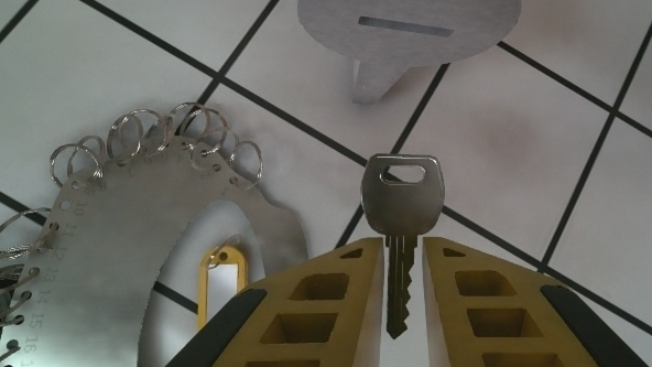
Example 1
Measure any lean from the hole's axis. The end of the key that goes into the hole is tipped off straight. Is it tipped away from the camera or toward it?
toward

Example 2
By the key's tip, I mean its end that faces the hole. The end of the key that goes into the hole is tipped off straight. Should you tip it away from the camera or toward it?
away

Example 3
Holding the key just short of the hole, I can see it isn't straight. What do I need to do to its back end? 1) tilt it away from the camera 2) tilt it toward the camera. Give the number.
2

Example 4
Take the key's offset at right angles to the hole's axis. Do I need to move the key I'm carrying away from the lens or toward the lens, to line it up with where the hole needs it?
I need to move it toward the lens.

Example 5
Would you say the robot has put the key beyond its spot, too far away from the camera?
Yes
